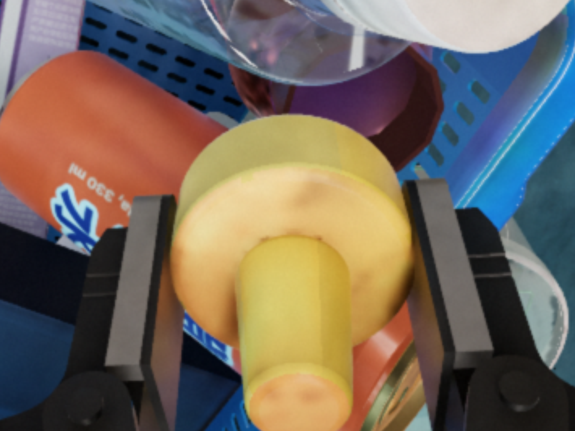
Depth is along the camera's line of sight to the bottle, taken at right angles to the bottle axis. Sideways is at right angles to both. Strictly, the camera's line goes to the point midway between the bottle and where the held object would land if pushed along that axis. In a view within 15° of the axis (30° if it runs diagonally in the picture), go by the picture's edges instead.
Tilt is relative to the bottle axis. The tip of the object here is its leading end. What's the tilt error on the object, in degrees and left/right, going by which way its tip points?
6° right
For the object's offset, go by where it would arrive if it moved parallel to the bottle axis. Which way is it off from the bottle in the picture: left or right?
Left
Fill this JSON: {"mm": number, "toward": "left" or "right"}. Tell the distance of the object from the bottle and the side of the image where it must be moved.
{"mm": 20, "toward": "right"}
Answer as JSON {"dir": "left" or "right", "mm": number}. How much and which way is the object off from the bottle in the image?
{"dir": "left", "mm": 20}
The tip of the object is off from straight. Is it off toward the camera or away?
away
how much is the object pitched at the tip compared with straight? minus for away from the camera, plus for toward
-3°
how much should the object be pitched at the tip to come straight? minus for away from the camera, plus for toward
+3°
